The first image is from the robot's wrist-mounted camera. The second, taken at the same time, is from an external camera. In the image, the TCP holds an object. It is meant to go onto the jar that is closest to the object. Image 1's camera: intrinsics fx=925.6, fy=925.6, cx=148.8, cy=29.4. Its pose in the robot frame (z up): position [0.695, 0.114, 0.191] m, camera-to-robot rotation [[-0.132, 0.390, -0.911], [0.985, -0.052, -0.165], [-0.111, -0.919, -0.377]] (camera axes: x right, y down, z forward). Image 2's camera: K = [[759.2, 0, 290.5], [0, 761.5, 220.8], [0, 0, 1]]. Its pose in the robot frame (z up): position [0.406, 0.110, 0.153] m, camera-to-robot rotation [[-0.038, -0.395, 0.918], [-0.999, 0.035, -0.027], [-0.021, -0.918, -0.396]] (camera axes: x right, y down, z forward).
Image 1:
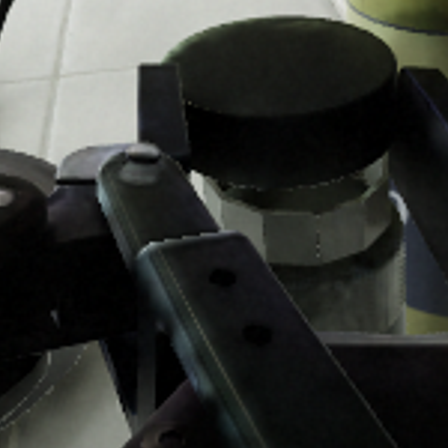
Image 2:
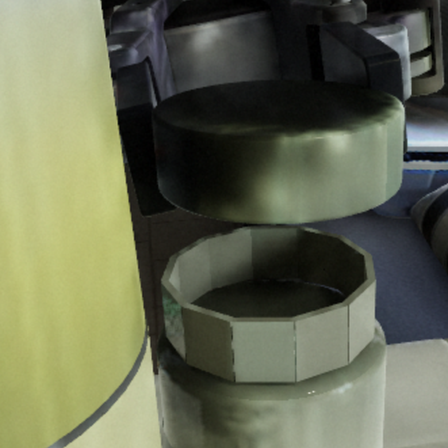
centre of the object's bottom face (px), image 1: x=278, y=127
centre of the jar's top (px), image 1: x=295, y=163
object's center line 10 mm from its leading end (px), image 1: x=275, y=81
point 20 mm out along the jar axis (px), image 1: x=290, y=75
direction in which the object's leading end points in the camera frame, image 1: [0.12, 0.91, 0.40]
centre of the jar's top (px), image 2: x=268, y=267
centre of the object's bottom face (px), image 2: x=280, y=180
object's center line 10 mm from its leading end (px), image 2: x=278, y=127
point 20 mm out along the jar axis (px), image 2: x=264, y=162
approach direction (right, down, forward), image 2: [0.02, 0.92, 0.40]
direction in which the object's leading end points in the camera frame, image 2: [0.02, 0.93, 0.38]
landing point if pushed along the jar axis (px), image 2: x=281, y=246
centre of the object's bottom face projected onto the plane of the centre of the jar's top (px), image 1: x=282, y=186

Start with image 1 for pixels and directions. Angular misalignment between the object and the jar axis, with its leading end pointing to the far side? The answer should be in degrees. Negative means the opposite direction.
1

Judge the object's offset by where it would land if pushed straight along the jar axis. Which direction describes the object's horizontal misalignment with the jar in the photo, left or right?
Left

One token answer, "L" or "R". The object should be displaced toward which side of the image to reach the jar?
R

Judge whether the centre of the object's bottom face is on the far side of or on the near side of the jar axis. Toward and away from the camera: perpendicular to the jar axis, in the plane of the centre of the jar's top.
near side

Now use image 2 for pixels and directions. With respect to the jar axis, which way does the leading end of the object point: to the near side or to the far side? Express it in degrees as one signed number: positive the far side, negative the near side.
-1

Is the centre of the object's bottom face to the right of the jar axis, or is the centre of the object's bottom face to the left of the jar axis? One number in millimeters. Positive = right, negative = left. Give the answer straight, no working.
3

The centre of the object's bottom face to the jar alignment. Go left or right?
left
